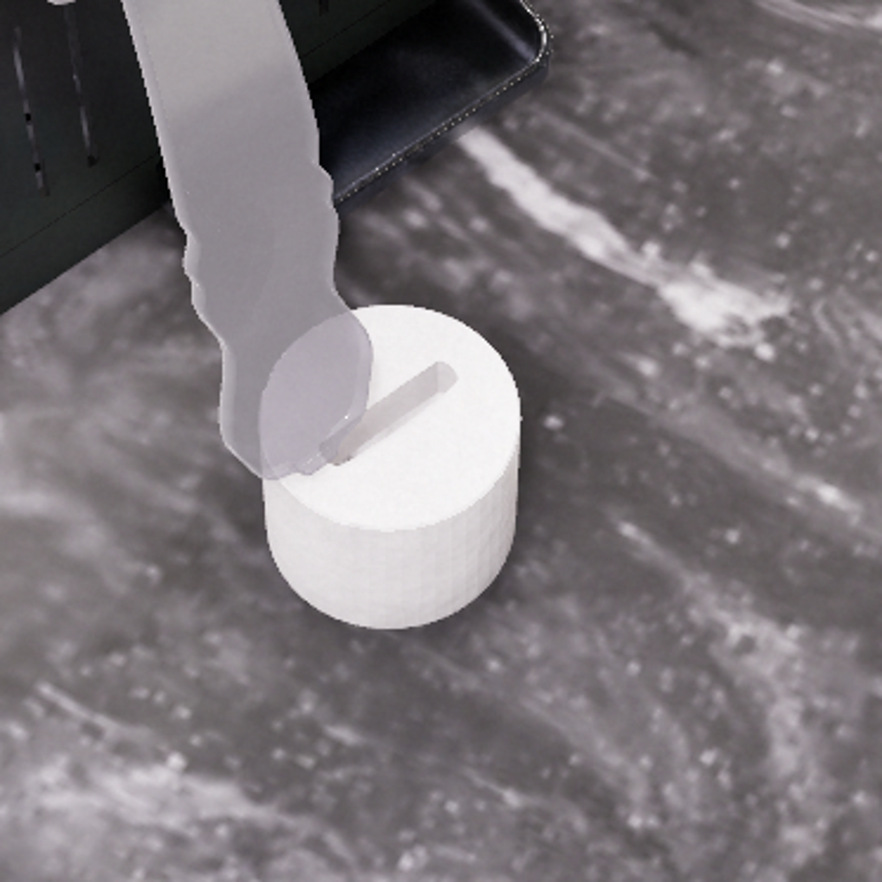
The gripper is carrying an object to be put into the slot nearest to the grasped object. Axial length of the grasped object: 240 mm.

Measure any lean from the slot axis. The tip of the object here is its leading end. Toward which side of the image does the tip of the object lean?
Right

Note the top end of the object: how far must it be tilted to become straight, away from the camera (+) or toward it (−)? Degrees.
-10°

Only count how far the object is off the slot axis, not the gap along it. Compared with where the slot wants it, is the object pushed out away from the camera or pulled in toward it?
Pulled in

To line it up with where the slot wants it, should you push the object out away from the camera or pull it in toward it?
Push out

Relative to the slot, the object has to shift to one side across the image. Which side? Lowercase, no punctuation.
right

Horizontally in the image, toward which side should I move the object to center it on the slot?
The right.
